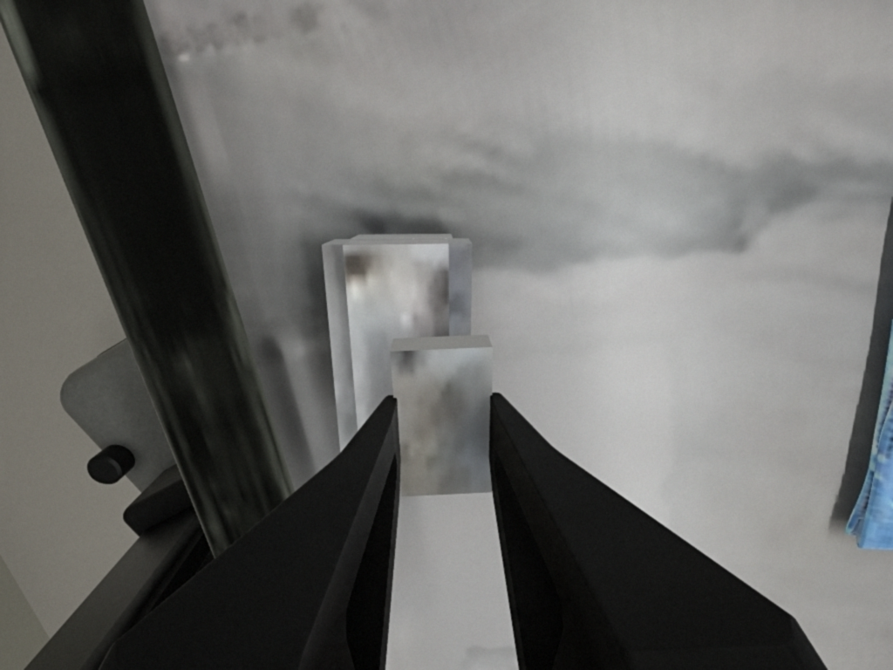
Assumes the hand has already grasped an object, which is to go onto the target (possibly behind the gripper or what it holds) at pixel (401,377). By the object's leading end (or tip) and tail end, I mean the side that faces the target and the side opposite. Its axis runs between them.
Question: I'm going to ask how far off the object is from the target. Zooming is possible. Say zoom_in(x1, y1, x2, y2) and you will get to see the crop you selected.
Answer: zoom_in(160, 130, 680, 650)
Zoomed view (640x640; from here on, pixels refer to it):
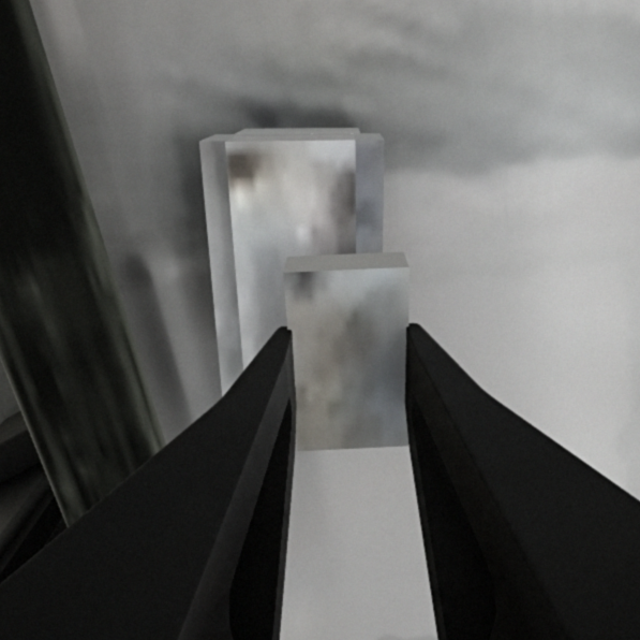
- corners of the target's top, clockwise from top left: (223, 140), (356, 139), (358, 440), (248, 443)
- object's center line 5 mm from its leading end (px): (349, 354)
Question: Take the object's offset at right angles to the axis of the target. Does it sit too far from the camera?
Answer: Yes.
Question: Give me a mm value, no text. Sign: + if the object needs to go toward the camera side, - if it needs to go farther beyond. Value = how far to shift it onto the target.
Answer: 3
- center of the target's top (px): (297, 304)
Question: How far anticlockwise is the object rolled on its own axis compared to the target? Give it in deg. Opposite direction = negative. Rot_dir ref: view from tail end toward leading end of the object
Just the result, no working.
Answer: 1
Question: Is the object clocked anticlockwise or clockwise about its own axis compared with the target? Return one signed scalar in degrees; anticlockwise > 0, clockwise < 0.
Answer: 1
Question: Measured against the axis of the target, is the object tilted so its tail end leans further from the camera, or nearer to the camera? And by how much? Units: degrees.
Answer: further, 2 deg
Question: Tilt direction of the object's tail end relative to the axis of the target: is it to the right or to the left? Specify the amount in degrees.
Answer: right, 1 deg
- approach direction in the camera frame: [-0.02, -0.31, 0.95]
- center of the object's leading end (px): (348, 343)
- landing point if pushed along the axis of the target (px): (348, 319)
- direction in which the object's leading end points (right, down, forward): [-0.03, -0.33, 0.94]
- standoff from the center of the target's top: 12 mm
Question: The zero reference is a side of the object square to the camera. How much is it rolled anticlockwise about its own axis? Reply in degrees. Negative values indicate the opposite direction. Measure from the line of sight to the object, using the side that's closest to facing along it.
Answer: -1
